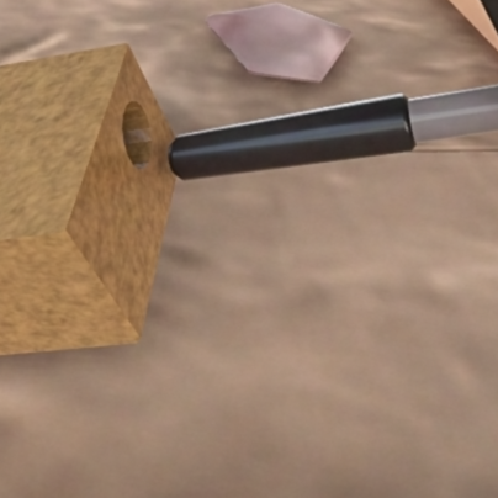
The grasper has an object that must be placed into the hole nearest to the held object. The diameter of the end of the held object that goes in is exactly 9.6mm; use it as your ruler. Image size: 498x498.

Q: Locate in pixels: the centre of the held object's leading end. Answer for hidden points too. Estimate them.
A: [174, 159]
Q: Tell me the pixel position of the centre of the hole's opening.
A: [137, 134]
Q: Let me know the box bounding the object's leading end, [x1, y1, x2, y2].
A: [165, 136, 184, 182]
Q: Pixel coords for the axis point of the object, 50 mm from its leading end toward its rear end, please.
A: [451, 115]
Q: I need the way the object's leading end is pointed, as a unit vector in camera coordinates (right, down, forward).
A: [-0.95, 0.18, 0.24]
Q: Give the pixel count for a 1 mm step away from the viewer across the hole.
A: 2.3
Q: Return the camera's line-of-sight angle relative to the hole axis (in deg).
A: 66.3 degrees
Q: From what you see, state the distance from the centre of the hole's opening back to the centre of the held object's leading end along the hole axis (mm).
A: 4 mm
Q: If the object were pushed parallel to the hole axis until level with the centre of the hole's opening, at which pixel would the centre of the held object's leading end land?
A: [152, 162]
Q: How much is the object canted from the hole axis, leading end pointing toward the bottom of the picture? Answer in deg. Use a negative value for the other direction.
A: +0.9
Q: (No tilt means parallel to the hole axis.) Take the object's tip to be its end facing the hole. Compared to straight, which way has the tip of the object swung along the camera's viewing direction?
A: Away from the camera
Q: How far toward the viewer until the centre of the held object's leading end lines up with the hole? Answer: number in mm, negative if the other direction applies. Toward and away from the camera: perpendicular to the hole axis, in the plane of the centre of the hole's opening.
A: +5
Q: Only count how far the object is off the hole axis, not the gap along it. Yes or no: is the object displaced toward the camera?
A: No
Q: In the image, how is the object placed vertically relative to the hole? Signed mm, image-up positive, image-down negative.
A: -5 mm
